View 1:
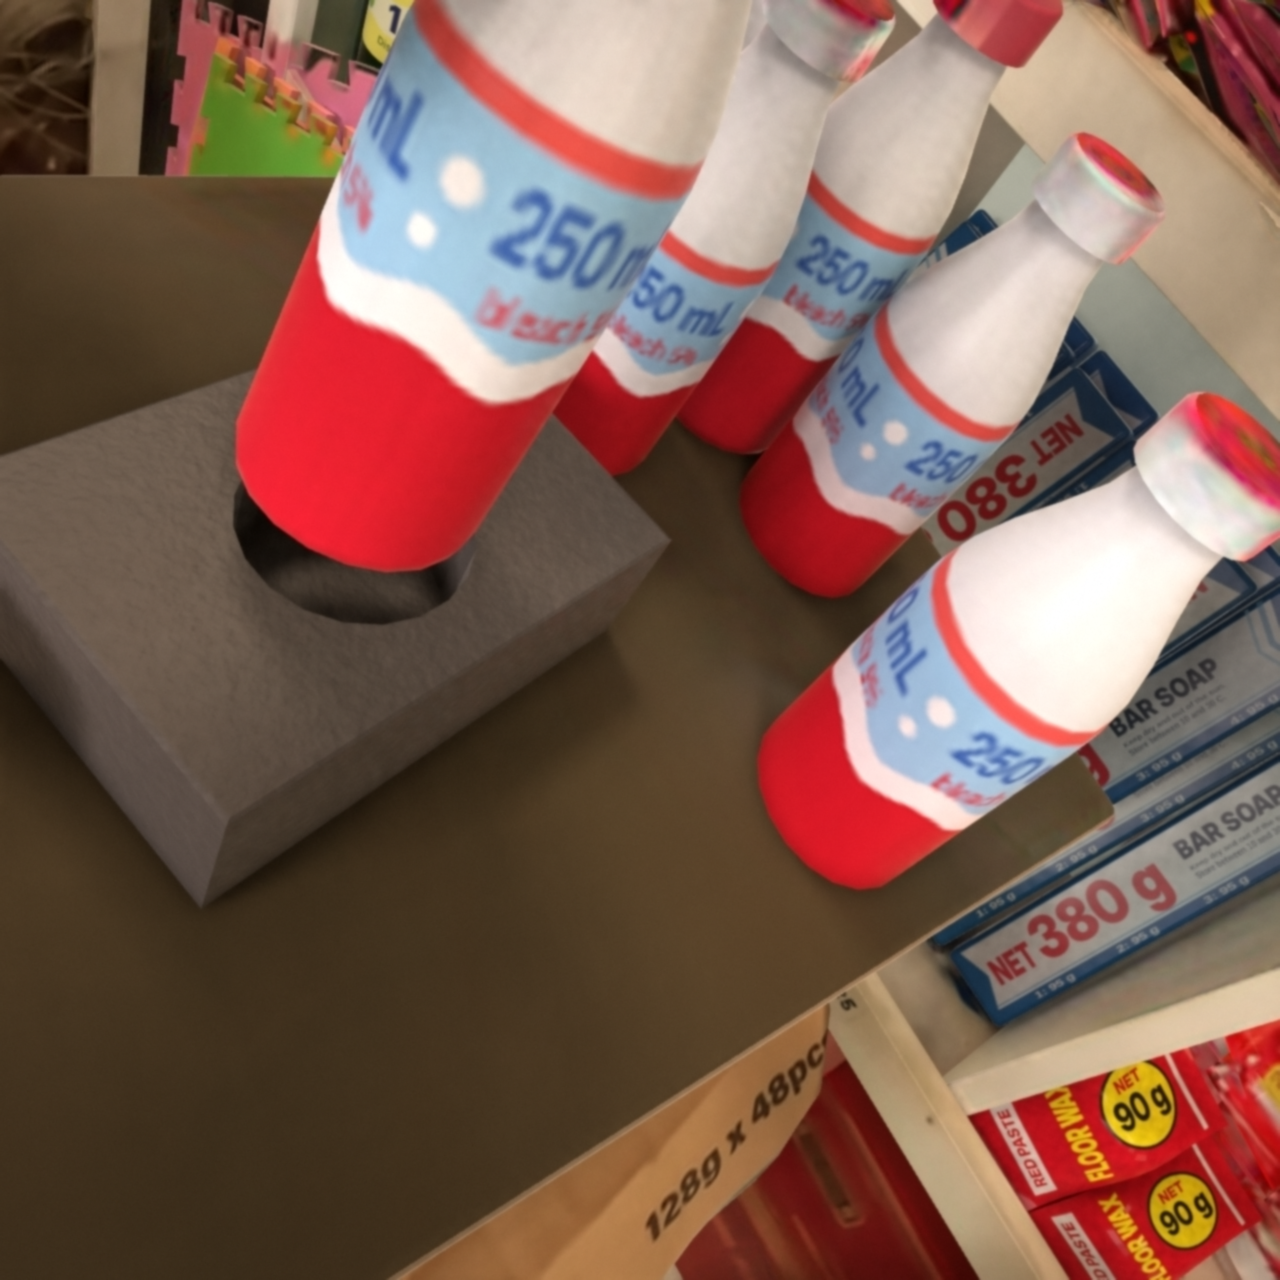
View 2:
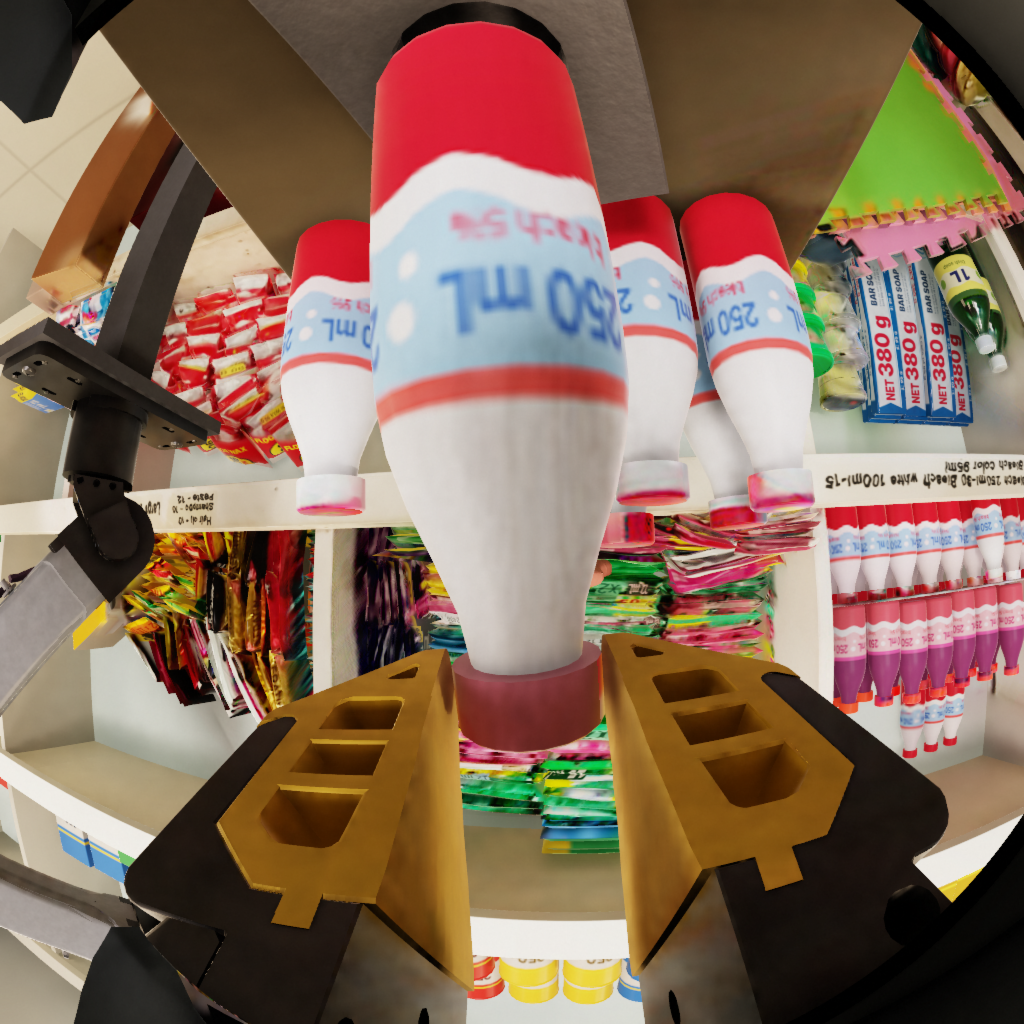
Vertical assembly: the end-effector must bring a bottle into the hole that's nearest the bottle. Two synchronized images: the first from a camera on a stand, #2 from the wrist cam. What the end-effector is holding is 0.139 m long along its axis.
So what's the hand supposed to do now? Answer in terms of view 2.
Swing the bottle's rear end 6° to the left and 10° nearer to the camera, pivoting on its leading end. Move the bottle 0.9 mm to the right and 3.7 mm further from the camera. Then slide it straight in.
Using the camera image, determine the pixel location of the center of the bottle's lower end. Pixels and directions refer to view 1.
(355, 486)
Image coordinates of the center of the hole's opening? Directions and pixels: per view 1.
(360, 523)
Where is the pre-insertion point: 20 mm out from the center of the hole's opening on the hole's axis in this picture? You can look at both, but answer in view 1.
(383, 456)
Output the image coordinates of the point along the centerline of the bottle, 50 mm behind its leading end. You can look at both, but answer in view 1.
(470, 265)
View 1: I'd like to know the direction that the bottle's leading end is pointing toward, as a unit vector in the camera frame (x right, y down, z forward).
[-0.52, 0.61, 0.60]
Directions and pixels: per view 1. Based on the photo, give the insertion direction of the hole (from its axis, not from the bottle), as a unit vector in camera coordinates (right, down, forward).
[-0.40, 0.52, 0.75]
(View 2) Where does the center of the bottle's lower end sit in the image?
(474, 88)
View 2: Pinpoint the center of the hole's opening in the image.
(478, 78)
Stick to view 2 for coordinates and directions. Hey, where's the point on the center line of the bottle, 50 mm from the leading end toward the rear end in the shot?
(489, 254)
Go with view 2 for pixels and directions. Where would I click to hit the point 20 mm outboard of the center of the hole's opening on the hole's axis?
(476, 115)
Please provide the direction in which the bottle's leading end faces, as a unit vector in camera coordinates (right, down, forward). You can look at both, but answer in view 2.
[-0.09, -1.00, 0.01]
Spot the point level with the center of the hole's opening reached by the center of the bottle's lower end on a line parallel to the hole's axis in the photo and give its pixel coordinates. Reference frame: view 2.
(476, 66)
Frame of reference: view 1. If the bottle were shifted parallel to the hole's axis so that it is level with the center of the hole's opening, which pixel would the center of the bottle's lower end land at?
(341, 527)
